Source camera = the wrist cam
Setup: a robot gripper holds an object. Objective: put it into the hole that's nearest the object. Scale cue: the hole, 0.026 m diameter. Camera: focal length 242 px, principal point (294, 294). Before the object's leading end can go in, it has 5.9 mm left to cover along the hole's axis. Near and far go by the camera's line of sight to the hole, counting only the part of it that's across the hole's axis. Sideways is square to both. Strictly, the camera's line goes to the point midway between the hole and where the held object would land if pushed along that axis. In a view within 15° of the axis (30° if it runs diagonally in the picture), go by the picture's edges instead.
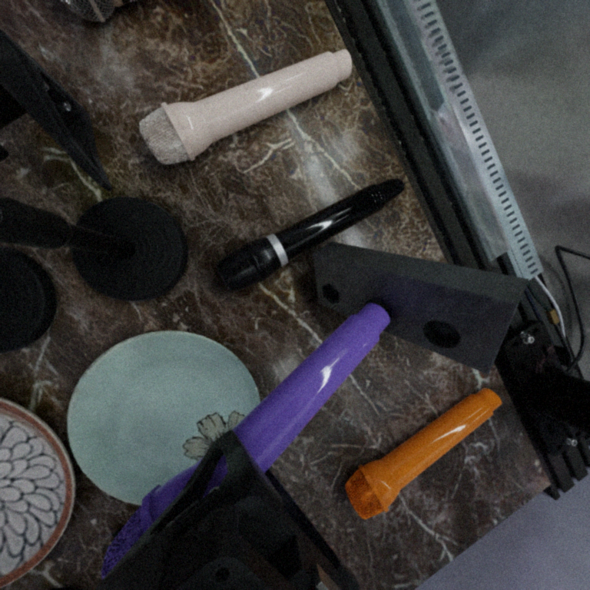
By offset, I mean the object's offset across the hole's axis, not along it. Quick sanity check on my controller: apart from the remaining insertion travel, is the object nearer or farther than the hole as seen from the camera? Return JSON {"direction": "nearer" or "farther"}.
{"direction": "nearer"}

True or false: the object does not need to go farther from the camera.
False

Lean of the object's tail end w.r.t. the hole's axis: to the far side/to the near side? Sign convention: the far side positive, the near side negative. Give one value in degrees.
11.6

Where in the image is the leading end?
(377, 313)

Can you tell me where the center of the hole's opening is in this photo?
(377, 311)

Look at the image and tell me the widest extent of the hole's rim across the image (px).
29 px

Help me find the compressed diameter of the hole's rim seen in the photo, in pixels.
20 px

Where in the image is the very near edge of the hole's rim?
(384, 303)

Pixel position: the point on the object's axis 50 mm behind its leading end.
(342, 351)

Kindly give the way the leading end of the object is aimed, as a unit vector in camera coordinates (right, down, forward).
[0.72, -0.59, 0.37]

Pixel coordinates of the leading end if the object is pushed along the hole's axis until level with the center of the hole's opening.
(381, 310)
